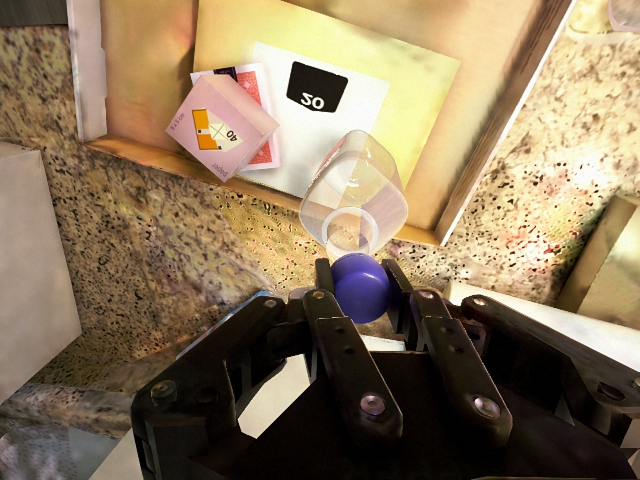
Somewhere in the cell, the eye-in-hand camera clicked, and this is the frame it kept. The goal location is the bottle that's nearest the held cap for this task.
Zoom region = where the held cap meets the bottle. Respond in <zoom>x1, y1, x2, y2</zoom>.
<zoom>290, 190, 420, 320</zoom>
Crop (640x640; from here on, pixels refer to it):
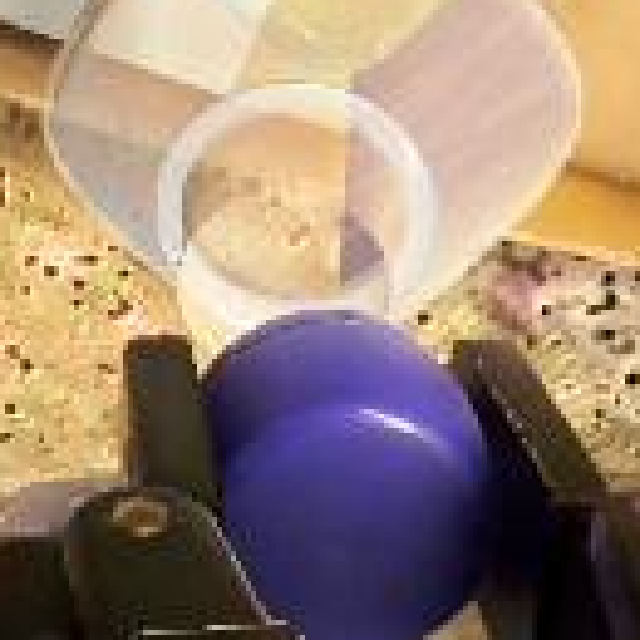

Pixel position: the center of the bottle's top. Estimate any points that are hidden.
(283, 290)

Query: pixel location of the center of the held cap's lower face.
(319, 429)

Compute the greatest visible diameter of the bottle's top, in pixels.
215

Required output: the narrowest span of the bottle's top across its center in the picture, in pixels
185

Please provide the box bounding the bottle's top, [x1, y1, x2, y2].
[178, 193, 392, 382]

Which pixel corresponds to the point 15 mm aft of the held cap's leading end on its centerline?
(341, 504)

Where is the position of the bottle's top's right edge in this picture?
(392, 300)

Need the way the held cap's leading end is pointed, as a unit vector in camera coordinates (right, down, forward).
[-0.04, -0.38, 0.93]

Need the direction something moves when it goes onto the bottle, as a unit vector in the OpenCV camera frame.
[0.13, -0.45, 0.88]

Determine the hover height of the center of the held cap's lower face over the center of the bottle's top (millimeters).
8

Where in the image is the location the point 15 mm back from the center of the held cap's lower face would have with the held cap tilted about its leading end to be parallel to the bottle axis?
(313, 514)

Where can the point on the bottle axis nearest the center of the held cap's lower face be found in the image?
(279, 329)

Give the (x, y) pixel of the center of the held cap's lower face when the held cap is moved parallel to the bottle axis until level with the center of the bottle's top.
(322, 387)

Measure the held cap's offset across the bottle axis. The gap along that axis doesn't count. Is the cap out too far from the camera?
Yes

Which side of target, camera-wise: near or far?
Far.

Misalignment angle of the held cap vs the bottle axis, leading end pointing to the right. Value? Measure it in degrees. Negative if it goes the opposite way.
-10

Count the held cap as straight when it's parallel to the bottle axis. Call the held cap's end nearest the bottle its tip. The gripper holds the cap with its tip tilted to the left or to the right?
The tip is tilted to the left.

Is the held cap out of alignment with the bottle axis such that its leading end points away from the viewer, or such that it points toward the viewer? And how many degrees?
5° away

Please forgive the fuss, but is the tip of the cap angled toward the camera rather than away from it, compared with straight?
No
